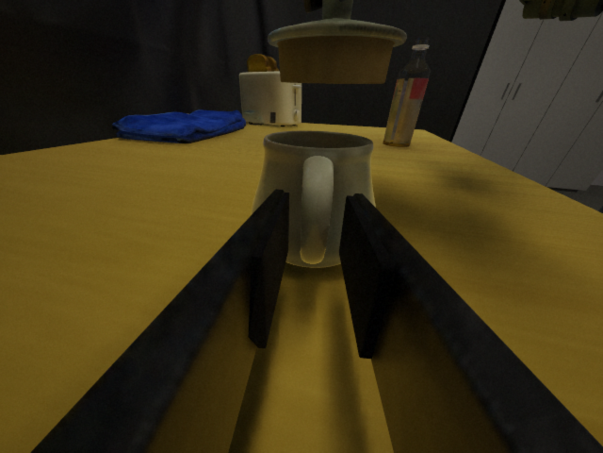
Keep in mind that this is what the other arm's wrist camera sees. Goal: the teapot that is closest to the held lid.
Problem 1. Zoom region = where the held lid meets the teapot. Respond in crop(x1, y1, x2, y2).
crop(200, 0, 420, 220)
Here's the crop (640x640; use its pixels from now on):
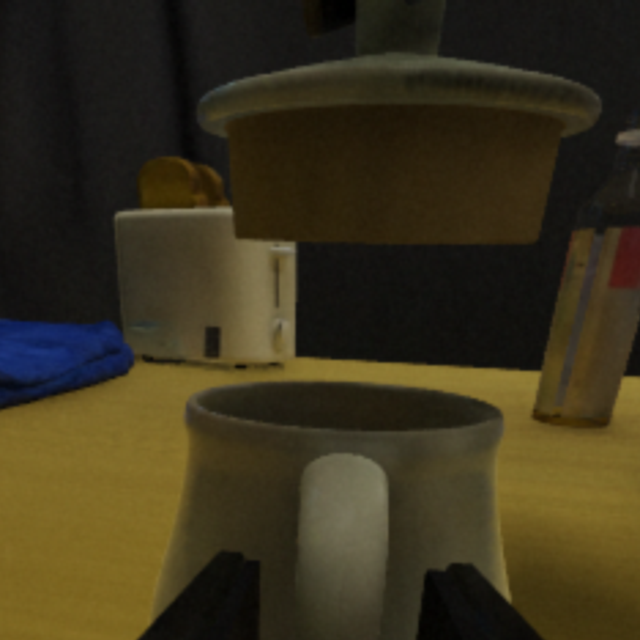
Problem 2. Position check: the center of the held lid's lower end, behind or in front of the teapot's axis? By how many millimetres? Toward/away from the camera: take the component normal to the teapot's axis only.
Can't tell exactly from this view: probably between 10.0 mm in front and 4.0 mm behind. I'd look again from closer, or from another side.
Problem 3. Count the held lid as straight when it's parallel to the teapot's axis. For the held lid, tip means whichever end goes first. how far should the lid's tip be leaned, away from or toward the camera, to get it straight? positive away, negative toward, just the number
-4.1°
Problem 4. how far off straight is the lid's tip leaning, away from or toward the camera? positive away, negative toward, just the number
+4.1°
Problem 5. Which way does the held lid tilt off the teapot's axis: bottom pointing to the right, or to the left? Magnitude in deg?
0.8° right
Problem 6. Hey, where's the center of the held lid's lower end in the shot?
(382, 240)
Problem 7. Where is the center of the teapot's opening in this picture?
(343, 401)
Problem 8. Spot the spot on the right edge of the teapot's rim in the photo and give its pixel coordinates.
(492, 408)
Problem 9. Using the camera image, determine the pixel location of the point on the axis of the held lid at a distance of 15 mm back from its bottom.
(391, 128)
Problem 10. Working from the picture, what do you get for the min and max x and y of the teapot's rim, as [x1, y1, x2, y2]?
[196, 381, 492, 431]
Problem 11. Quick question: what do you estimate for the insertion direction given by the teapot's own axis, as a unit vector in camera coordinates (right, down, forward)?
[-0.03, 0.85, 0.52]
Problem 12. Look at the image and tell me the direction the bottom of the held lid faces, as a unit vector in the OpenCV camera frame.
[-0.01, 0.81, 0.58]
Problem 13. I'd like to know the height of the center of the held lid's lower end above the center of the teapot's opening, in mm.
26.5
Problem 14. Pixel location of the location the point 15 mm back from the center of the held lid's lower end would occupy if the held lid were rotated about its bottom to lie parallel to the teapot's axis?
(392, 129)
